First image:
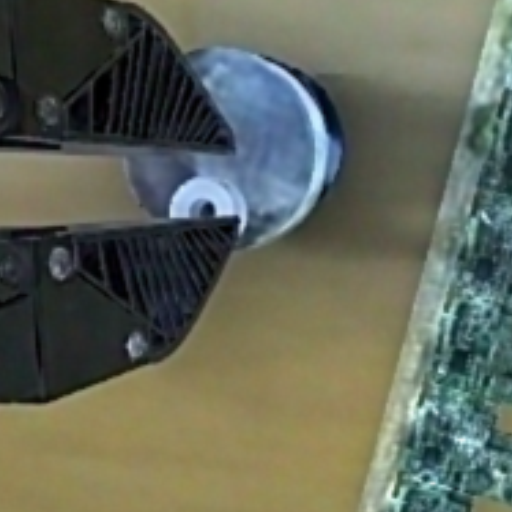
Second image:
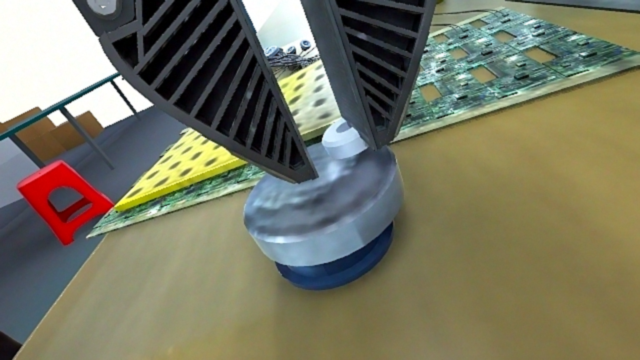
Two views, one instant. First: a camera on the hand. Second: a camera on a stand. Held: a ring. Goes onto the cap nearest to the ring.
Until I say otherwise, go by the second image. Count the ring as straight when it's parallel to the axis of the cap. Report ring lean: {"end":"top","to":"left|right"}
{"end":"top","to":"left"}
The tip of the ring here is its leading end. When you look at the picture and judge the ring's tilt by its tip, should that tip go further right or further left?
The tip should go further left.
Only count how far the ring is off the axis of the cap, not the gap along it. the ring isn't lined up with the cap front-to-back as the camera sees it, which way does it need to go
forward, toward the camera
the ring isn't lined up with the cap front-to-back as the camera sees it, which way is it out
back, away from the camera
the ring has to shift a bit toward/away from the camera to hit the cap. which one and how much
toward, 2 mm
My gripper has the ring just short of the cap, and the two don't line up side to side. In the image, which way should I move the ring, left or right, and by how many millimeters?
Left, 14 mm
